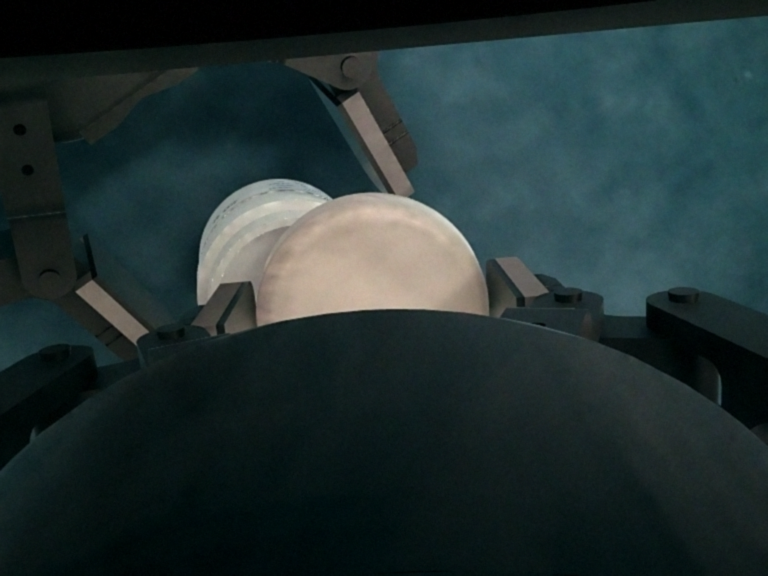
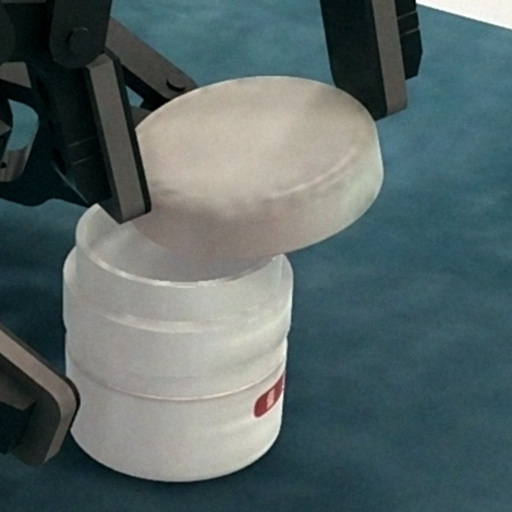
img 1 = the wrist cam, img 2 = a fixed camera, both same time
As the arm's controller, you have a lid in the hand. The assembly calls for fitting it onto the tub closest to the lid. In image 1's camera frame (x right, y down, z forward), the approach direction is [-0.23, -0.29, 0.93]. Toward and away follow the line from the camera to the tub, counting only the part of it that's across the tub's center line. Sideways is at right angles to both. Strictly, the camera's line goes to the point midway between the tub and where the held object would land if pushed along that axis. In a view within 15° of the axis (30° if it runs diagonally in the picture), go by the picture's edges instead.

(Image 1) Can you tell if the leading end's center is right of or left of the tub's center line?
Right

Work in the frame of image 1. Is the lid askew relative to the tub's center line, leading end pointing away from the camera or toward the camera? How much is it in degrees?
5 degrees away

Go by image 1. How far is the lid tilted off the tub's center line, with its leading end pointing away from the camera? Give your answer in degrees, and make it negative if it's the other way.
5

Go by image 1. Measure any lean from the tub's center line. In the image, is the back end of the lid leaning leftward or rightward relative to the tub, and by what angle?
Leftward, 10°

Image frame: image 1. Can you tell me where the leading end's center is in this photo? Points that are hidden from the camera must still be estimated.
(372, 303)

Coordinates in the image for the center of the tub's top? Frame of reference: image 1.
(298, 303)

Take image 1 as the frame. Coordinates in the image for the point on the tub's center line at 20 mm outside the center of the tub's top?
(309, 331)

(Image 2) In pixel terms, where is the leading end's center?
(254, 186)

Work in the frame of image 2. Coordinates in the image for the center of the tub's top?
(179, 233)

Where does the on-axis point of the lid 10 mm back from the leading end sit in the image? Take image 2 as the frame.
(248, 146)

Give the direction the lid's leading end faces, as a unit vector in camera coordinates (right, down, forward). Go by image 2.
[0.13, 0.78, 0.61]

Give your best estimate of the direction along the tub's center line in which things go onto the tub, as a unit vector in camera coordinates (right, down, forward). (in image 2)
[-0.04, 0.83, 0.56]

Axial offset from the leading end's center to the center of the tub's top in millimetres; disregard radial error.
7.7 mm

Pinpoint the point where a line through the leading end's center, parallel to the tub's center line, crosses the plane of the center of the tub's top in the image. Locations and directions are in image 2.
(252, 218)

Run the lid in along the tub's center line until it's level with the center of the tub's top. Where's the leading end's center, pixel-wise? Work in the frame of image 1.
(365, 294)

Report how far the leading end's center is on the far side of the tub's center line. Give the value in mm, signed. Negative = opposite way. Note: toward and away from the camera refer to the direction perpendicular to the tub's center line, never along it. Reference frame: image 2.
7.8
